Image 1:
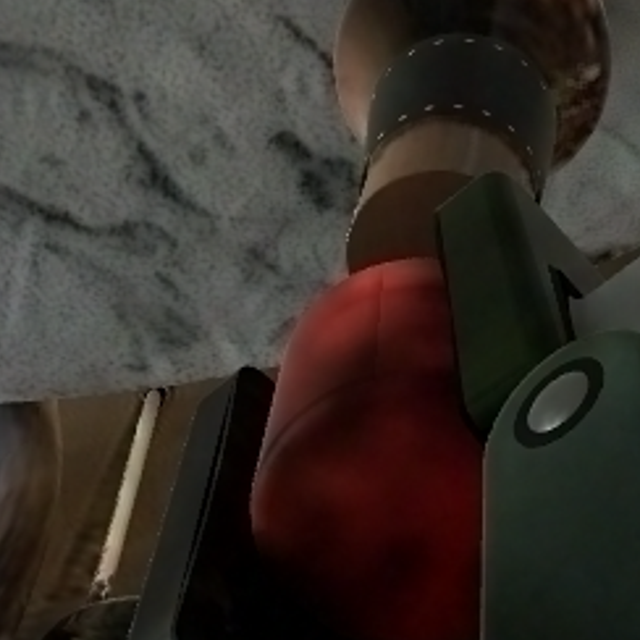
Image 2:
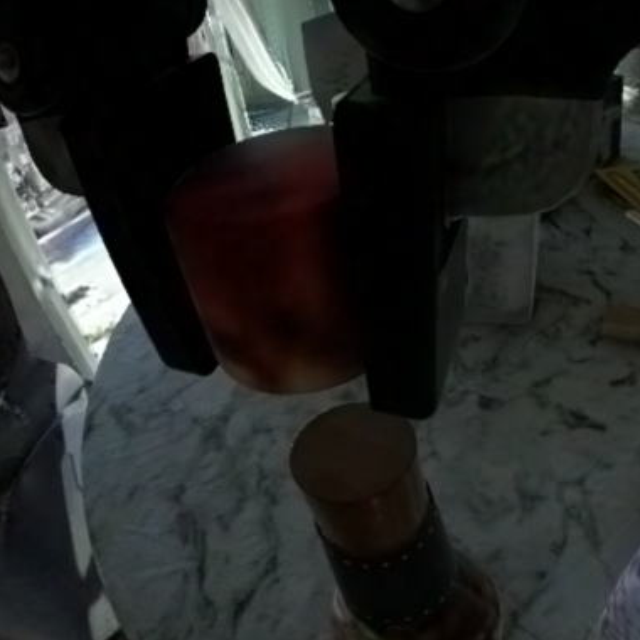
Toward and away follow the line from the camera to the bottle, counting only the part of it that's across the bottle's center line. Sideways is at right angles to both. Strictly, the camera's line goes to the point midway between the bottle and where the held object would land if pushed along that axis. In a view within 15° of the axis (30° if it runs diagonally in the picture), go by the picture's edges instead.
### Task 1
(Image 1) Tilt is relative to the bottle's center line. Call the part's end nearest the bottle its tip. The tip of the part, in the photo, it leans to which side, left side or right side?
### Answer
left
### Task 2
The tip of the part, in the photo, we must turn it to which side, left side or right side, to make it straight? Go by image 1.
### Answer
right
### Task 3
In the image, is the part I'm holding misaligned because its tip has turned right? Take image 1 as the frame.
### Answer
No
